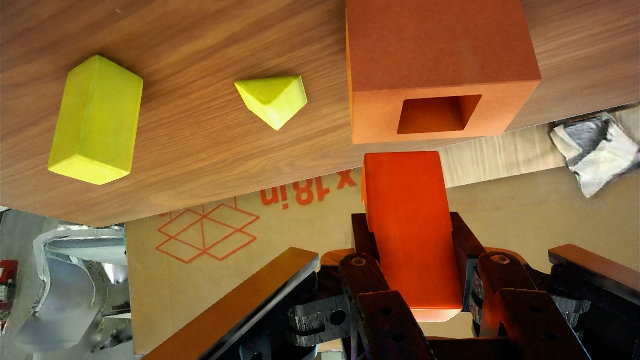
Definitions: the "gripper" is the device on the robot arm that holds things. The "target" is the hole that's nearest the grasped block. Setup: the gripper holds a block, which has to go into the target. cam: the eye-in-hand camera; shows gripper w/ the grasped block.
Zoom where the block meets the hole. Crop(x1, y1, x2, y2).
crop(200, 20, 530, 350)
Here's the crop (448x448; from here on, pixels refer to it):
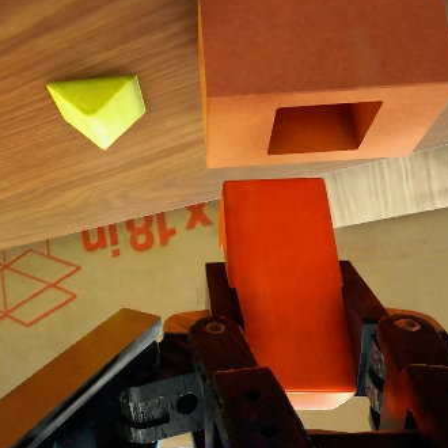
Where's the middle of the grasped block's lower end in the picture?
(267, 200)
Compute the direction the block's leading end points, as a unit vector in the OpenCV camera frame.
[-0.01, -0.89, 0.46]
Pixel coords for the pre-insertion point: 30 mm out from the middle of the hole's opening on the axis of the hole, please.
(333, 214)
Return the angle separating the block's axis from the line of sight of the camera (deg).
62°
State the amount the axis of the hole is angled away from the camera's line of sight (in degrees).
62°
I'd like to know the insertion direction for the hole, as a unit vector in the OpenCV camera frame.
[-0.03, -0.93, 0.36]
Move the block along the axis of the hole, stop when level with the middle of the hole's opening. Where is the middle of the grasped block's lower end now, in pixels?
(259, 126)
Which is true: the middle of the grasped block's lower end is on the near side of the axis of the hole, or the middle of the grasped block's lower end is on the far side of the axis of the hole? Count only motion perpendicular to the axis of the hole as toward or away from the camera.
Near side
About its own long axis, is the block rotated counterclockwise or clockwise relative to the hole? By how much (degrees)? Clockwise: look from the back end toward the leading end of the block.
Clockwise, 2°
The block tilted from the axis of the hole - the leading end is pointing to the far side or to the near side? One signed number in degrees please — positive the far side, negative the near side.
6
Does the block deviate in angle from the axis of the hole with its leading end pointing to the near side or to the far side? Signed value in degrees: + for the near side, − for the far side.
-6
